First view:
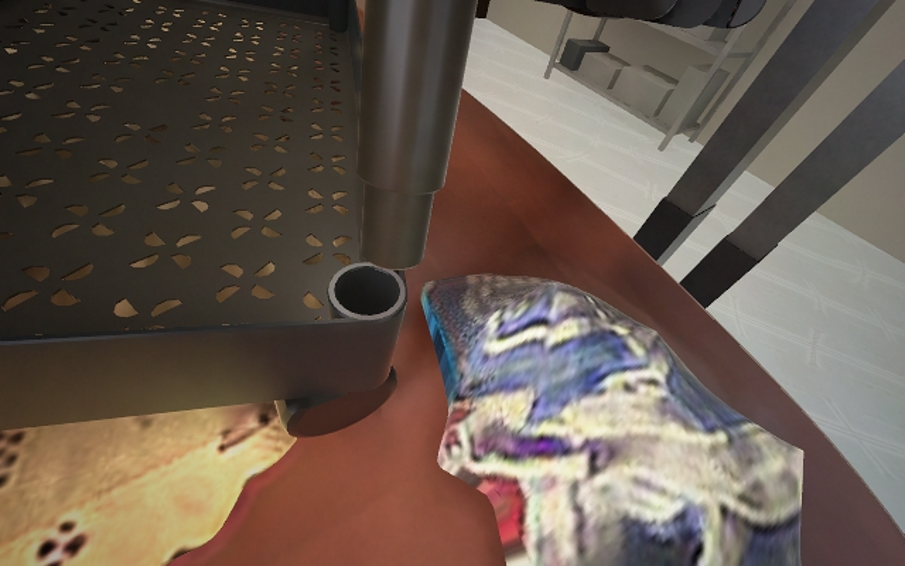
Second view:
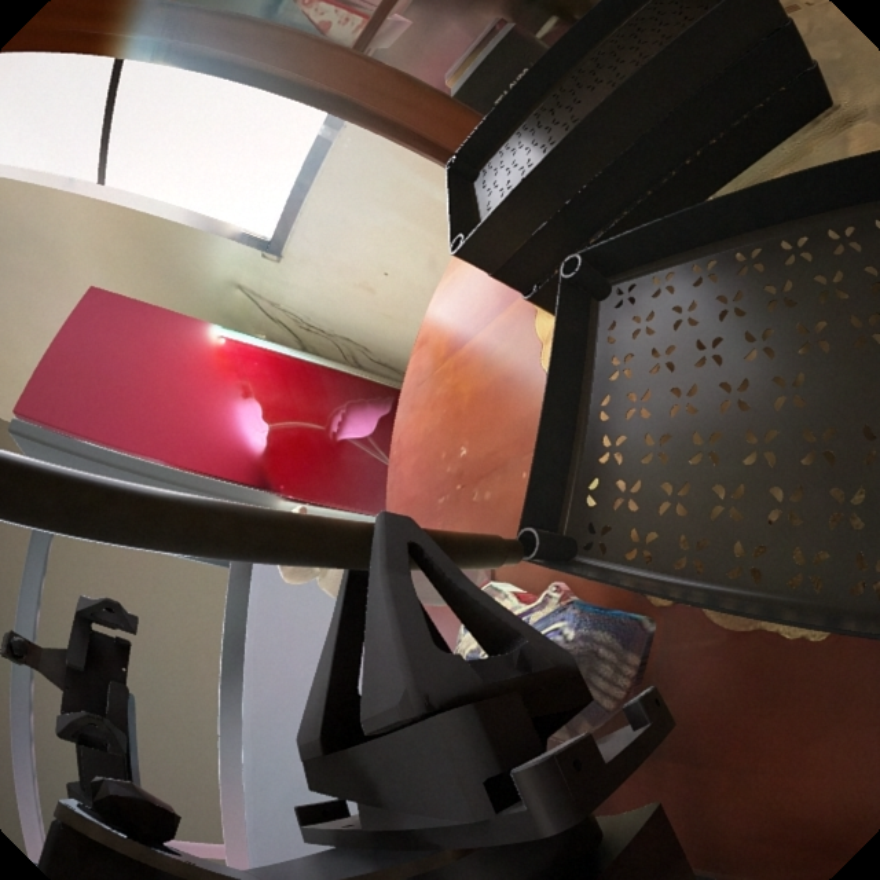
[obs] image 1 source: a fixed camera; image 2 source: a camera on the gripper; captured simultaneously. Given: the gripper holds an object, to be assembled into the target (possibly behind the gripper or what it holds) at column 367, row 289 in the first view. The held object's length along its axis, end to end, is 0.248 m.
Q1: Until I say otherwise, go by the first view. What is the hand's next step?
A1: Tilt the object's back end 14 degrees toward the camera, pivoting on its leading end. Move the object 4.6 mm left and 2.5 mm toward the camera. Then slide it straight in.
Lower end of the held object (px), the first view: (392, 254)
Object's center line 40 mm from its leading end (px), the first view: (417, 38)
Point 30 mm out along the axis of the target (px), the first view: (374, 176)
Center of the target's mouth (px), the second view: (526, 544)
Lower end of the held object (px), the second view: (513, 552)
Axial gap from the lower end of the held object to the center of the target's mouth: 9.6 mm
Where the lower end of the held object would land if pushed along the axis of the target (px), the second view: (526, 553)
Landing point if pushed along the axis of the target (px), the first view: (388, 283)
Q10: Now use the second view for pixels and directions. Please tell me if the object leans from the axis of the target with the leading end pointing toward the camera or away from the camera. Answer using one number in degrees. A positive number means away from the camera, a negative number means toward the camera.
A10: 14
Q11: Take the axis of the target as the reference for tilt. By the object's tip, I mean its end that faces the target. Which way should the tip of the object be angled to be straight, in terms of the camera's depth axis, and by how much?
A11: Toward the camera, 14°
